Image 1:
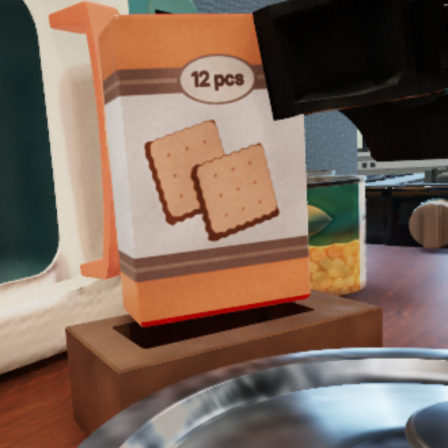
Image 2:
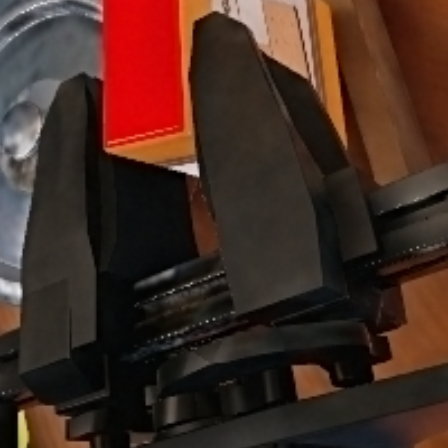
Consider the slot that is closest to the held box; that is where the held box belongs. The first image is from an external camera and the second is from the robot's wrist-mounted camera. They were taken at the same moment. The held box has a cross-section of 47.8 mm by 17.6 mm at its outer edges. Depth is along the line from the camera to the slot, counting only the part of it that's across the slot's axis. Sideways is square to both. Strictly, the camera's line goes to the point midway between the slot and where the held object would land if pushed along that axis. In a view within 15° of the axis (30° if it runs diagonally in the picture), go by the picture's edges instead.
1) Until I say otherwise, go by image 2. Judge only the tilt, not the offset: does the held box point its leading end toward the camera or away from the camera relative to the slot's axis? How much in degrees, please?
toward, 1 degree

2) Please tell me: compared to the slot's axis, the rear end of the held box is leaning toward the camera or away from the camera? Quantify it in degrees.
away, 1 degree

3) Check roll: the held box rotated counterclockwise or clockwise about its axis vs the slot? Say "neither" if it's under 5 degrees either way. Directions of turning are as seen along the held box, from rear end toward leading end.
clockwise

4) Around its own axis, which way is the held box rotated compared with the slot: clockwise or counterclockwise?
clockwise

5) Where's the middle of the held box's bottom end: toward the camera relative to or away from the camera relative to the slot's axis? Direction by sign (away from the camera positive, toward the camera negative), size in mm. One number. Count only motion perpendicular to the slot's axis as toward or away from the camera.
-2.1

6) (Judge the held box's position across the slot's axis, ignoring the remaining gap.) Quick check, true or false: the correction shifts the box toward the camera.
False
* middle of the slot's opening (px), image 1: [214, 318]
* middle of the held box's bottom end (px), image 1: [216, 305]
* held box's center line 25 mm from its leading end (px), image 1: [210, 213]
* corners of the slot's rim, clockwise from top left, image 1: [110, 326], [267, 294], [317, 309], [144, 349]
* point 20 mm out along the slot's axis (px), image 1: [210, 244]
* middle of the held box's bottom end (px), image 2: [310, 100]
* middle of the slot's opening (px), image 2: [308, 98]
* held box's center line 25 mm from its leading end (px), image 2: [265, 76]
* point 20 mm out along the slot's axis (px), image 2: [274, 81]
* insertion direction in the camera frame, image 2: [0.48, 0.26, 0.84]
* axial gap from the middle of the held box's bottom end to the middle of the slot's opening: 2.8 mm
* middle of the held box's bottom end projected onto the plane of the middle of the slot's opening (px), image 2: [314, 102]
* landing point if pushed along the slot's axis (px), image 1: [217, 315]

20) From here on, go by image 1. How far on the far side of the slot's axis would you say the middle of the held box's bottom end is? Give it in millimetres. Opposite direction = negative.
2.0

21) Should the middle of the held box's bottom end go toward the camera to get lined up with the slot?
yes
